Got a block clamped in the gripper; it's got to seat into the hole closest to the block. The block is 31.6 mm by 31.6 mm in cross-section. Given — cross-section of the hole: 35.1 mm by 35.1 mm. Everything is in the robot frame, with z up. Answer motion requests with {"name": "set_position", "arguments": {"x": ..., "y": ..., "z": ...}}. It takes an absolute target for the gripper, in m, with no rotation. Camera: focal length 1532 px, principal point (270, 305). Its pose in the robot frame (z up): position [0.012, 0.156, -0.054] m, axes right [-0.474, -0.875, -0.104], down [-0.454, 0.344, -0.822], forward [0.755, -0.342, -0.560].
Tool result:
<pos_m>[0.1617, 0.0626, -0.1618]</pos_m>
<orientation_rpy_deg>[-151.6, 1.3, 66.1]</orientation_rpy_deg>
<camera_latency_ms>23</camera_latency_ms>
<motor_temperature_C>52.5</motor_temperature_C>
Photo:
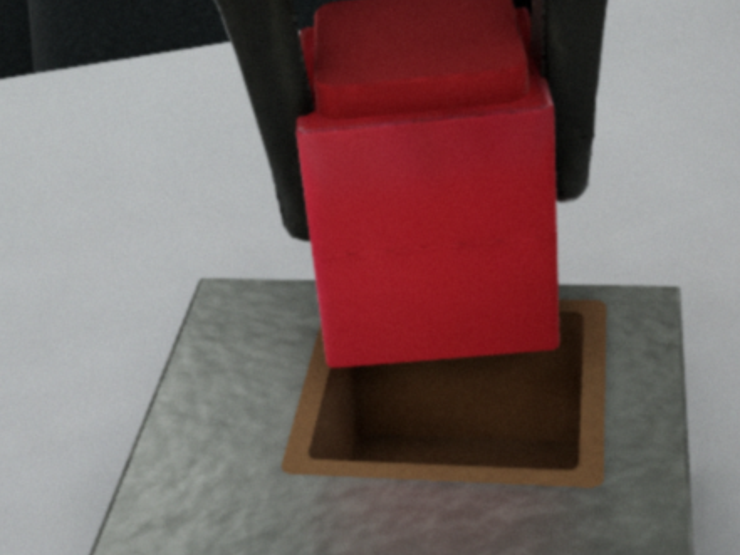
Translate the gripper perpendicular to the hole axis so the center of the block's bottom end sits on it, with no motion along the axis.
{"name": "set_position", "arguments": {"x": 0.1497, "y": 0.0681, "z": -0.1618}}
